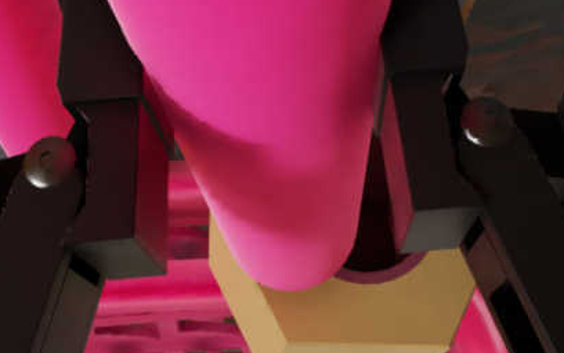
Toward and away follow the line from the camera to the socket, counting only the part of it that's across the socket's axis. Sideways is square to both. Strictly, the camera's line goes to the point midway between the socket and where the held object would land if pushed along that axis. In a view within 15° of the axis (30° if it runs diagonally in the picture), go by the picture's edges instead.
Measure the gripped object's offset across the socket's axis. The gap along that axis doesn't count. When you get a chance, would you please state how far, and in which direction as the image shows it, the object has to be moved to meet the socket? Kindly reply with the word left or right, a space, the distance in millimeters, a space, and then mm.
right 11.4 mm
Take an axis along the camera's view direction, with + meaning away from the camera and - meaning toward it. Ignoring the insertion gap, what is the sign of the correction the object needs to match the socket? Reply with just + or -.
+
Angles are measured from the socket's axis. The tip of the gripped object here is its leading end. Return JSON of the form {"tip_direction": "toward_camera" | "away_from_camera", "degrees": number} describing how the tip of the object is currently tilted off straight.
{"tip_direction": "away_from_camera", "degrees": 5}
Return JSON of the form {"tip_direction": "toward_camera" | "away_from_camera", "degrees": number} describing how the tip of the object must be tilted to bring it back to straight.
{"tip_direction": "toward_camera", "degrees": 5}
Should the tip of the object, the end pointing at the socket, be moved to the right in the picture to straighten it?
No
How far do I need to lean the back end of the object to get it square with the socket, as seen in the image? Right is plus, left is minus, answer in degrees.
5°
